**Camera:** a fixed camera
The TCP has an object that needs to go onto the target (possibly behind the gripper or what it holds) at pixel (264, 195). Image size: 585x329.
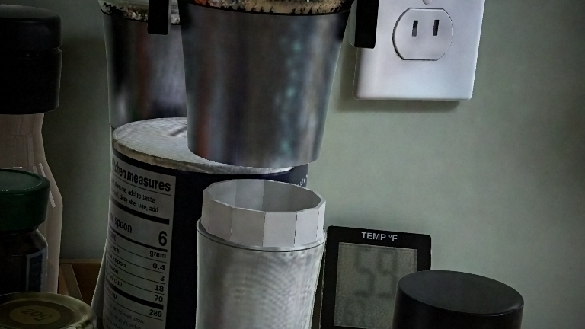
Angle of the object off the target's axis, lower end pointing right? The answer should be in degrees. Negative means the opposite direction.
1

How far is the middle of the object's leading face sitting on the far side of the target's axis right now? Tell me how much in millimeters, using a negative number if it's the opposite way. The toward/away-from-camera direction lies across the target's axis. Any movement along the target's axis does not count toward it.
5.5

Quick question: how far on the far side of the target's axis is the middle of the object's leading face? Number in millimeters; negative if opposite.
5.5

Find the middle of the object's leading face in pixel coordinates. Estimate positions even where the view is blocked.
(254,149)

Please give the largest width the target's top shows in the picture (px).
122

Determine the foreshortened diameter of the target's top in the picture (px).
33

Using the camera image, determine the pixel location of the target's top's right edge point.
(325,200)

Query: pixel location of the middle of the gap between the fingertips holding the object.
(259,57)

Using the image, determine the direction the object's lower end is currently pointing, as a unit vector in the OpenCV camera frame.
[-0.07, 0.96, 0.27]

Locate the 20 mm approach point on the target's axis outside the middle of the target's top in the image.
(269,141)

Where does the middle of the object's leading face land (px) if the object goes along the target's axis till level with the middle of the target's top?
(250,189)
